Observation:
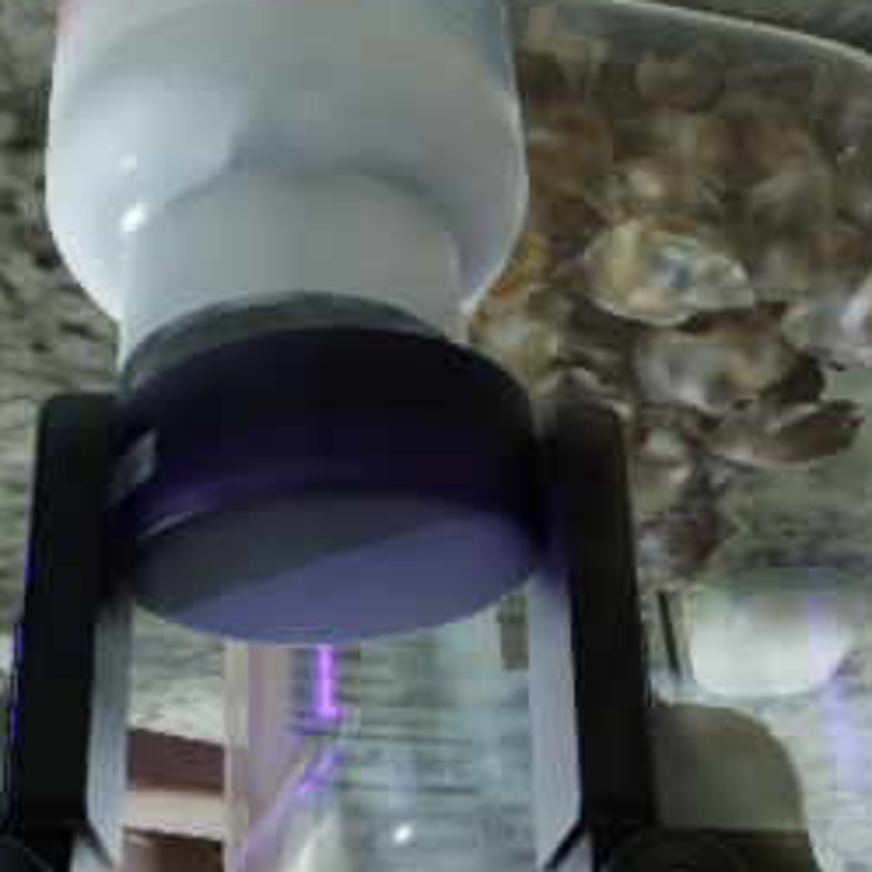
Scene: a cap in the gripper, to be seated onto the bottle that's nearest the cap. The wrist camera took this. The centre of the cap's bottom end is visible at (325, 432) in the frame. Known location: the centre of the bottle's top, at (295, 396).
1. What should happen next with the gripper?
Swing the cap's back end 3° closer to the camera, pivoting on its leading end. Move the cap 0.28 cm left. Then push it straight on.
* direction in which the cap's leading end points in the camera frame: [-0.07, -0.87, 0.50]
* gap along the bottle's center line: 0.42 cm
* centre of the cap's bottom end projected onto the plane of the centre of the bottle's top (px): (324, 395)
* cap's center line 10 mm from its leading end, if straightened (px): (328, 525)
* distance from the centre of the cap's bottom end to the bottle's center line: 0.28 cm
